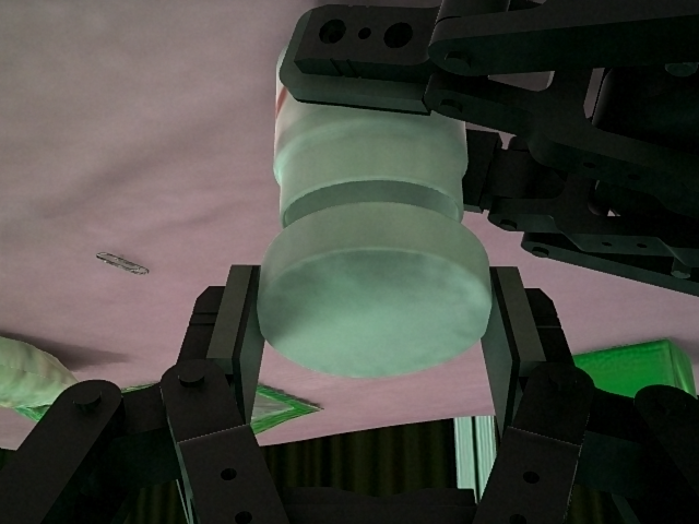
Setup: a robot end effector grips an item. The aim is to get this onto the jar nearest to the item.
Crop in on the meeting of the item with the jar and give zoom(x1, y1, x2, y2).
zoom(190, 60, 550, 420)
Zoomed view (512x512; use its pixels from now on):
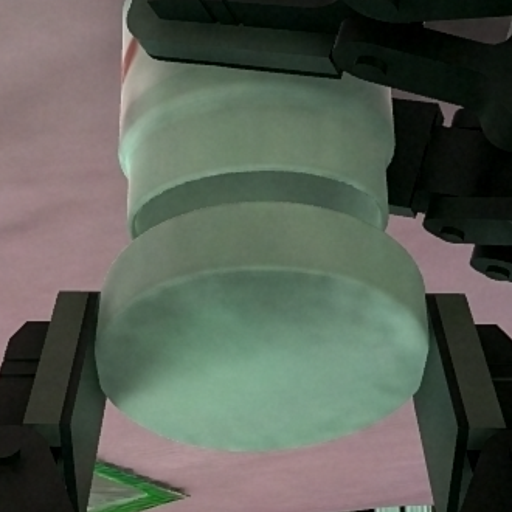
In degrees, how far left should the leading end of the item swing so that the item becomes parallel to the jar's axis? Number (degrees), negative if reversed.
0
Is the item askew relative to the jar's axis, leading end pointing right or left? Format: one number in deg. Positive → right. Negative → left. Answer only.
0
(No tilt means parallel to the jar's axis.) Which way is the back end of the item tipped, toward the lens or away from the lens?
Toward the lens
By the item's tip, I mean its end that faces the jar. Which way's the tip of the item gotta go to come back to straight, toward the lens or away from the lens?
Toward
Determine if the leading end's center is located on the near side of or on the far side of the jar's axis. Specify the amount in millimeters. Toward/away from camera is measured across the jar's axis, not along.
2 mm to the near side
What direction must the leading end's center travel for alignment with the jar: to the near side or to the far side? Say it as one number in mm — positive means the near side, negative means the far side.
-2
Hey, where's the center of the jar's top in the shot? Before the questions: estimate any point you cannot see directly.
(259, 229)
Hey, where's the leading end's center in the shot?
(262, 304)
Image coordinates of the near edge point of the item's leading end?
(259, 197)
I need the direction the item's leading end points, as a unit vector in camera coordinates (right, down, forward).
[0.00, -0.80, 0.60]
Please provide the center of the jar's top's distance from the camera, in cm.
20.1 cm
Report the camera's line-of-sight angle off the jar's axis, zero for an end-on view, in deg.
65
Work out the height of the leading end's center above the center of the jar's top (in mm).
15
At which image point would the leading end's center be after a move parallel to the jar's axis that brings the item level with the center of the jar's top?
(260, 224)
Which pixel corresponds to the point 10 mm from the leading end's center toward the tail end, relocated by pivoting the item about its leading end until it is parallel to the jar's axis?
(263, 360)
